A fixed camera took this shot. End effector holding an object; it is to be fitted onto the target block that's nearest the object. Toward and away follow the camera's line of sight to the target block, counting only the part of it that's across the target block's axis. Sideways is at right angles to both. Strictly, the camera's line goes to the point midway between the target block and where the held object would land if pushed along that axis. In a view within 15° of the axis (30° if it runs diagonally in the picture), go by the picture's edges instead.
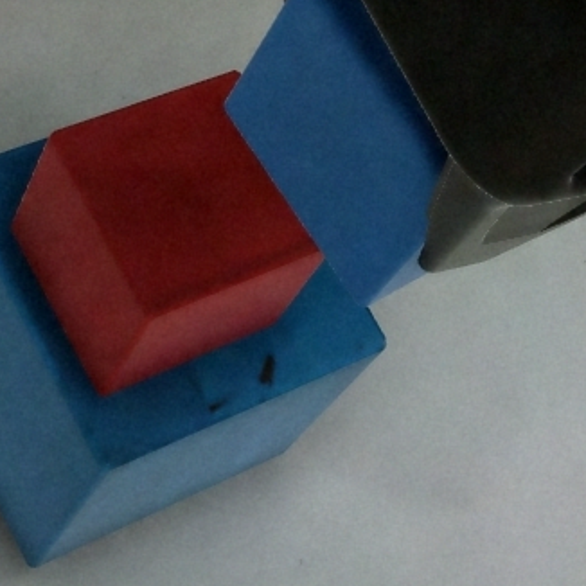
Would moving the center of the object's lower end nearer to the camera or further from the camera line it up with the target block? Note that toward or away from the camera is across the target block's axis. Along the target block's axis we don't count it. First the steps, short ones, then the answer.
Leading end at [382, 160], target block at [196, 186]
Gap along the axis ≈ 30.2 mm
Pushed straight on, it lands at [300, 265]
Its miss has a component of 5.2 px nearer to the camera
Scale that way ≈ 6.46 px/mm
Offset = 5.2 / 6.46 = 0.8 mm
Answer: Further

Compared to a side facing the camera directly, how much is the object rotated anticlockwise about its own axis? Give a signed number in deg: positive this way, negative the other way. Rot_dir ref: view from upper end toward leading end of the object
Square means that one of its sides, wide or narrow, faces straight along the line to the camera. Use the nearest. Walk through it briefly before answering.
Across its leading end, its midline runs from [314, 62] to [452, 260]
Square to the camera, that would run from [286, 83] to [478, 237]
So it's rolled about 20° clockwise
Answer: -20

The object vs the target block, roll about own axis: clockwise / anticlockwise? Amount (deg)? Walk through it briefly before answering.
Across its leading end, its midline runs from [314, 62] to [452, 260]
Matched to the target block, that would run from [323, 58] to [443, 265]
So it's rolled about 6° anticlockwise
Answer: 6 deg anticlockwise

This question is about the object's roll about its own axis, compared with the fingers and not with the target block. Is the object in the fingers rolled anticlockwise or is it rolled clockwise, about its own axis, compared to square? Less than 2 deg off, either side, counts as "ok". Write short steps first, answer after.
Across its leading end, its midline runs from [314, 62] to [452, 260]
Square in the fingers, that would run from [325, 57] to [441, 266]
So it's rolled about 7° anticlockwise
Answer: Anticlockwise

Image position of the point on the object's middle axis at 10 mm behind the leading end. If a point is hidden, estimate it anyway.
[414, 121]

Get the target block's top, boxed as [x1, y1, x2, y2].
[47, 65, 341, 319]

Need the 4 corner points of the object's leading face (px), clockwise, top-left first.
[219, 106], [403, 21], [538, 211], [359, 313]

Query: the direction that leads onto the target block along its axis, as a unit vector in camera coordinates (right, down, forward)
[-0.36, 0.44, 0.82]

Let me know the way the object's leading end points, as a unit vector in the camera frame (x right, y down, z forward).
[-0.37, 0.43, 0.82]
